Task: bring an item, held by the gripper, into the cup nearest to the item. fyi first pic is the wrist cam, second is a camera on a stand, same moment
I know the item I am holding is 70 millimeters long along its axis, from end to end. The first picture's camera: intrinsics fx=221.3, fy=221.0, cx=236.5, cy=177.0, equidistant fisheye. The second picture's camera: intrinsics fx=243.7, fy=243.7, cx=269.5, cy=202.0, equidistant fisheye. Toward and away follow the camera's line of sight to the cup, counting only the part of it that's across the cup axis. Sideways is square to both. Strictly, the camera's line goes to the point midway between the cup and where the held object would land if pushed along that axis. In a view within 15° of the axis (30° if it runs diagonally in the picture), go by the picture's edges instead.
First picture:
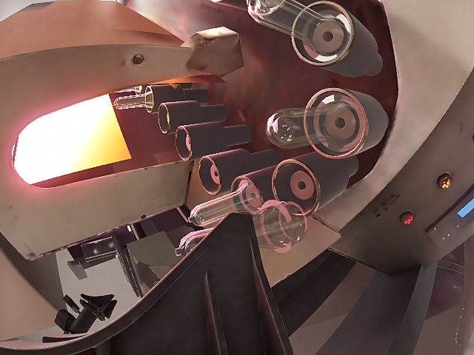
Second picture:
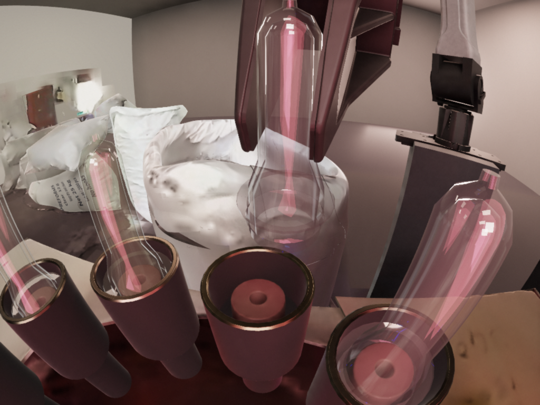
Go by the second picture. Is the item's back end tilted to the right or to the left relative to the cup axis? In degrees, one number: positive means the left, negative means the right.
1
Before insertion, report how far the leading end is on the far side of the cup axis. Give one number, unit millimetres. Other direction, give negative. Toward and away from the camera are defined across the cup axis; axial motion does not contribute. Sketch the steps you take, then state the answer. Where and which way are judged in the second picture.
The second picture: leading end at (284, 225), cup at (257, 280)
The first picture: leading end at (292, 221), cup at (293, 189)
Let g be the gap along the axis, d the offset away from the second picture's camera, and s the offset to the right in the second picture
s ≈ 9.3 mm
In the second picture it looks 18.8 mm out along the axis: 0.69 g + 0.72 d - 0.06 s = 18.8
In the first picture it looks 8.7 mm out along the axis: 0.65 g - 0.38 d + 0.65 s = 8.7
Solving: g = 12.7 mm, d = 14.7 mm
Answer: 14.7
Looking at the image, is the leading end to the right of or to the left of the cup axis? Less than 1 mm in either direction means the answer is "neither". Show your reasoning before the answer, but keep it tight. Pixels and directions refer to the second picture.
Leading end at (284, 225), cup at (257, 280)
Gap along the axis ≈ 12.7 mm
Pushed straight in, it lands at (283, 253)
Its miss has a component of 25.9 px to the right
Scale that way ≈ 2.78 px/mm
Offset = 25.9 / 2.78 = 9.3 mm
Answer: Right
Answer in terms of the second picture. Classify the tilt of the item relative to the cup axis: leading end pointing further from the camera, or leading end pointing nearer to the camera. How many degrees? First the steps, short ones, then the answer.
If it were straight, the item would be seen about 56° from end-on
It's seen about 45° from end-on
Its back end leans 56 - 45 = 11° nearer to the camera, so its leading end points further from the camera
Answer: Further, 11 deg
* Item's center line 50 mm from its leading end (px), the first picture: (215, 243)
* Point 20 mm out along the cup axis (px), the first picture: (273, 198)
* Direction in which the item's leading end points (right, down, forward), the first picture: [0.87, -0.11, 0.49]
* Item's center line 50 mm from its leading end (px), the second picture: (289, 78)
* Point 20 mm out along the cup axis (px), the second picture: (255, 232)
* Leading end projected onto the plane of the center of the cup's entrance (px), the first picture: (304, 214)
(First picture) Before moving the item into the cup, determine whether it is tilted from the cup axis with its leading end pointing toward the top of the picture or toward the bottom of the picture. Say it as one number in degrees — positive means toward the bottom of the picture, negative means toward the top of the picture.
10
